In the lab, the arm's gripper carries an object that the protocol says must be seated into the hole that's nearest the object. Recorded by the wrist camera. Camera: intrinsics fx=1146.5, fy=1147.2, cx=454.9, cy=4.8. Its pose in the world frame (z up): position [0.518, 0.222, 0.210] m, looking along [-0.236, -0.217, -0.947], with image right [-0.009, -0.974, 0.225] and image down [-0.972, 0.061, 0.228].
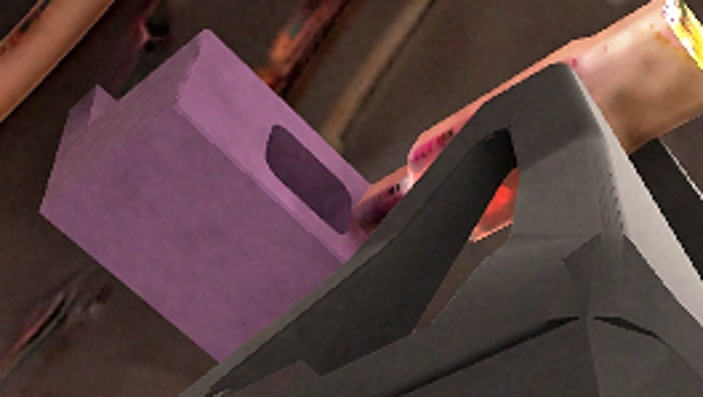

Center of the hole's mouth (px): [310, 179]
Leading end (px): [383, 224]
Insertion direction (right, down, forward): [-0.76, 0.59, 0.26]
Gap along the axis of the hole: 3 mm
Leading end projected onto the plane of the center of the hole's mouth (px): [370, 233]
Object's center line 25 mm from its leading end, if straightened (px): [507, 134]

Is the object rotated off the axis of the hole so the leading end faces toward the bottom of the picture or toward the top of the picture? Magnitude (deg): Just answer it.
4 degrees up

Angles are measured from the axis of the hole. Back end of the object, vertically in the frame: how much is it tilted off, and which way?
4°, down

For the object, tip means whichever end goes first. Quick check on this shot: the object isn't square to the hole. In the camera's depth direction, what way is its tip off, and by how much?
Away from the camera, 11°

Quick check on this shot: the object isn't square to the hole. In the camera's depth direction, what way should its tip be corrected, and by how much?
Toward the camera, 11°

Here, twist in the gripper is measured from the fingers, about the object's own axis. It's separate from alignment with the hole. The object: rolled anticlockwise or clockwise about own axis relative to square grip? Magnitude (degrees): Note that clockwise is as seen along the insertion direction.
11 degrees clockwise

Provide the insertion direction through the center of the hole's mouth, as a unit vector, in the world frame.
[-0.63, 0.72, -0.28]

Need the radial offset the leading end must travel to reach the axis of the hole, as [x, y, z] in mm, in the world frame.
[10.2, 9.1, 0.5]

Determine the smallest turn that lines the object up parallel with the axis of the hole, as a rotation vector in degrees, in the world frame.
[9, 8, -1]

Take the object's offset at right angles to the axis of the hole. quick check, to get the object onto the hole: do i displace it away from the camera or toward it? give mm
toward the camera, 6 mm

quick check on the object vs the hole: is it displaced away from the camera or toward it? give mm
away from the camera, 6 mm

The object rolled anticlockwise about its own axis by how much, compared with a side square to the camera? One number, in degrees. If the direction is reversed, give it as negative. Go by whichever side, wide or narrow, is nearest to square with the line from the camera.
+17

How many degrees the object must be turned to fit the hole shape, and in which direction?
12° counterclockwise

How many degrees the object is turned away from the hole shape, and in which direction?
12° clockwise

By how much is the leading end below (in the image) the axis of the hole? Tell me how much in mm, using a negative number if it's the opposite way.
+12

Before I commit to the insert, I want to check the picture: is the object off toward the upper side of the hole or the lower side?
It's off toward the lower side in the picture.
